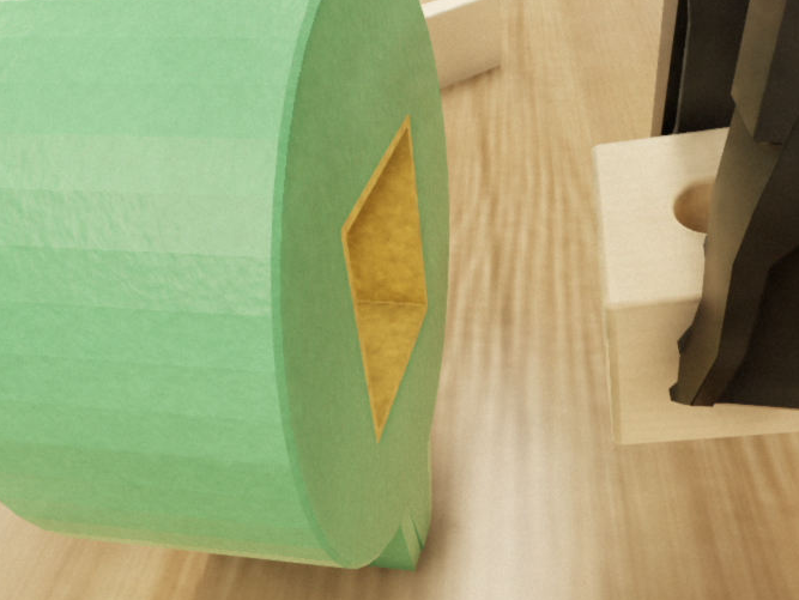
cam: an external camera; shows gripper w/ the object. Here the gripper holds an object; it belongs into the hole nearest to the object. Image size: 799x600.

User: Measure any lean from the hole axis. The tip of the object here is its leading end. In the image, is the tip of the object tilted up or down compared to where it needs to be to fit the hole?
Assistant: down
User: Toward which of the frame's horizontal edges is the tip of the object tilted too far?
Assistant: Toward the bottom edge
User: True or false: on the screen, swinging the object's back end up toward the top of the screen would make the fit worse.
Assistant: True
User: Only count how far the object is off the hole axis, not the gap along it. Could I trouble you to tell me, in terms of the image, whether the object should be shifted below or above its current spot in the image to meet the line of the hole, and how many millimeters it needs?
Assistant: Above, 2 mm
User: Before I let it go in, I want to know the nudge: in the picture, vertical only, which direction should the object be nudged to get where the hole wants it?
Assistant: Up
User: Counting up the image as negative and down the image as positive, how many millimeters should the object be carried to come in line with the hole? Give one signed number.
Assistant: -2 mm
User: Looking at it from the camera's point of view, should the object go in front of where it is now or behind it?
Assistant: front
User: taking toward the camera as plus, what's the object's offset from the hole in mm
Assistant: -2 mm
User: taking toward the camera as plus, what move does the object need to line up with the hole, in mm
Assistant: +2 mm
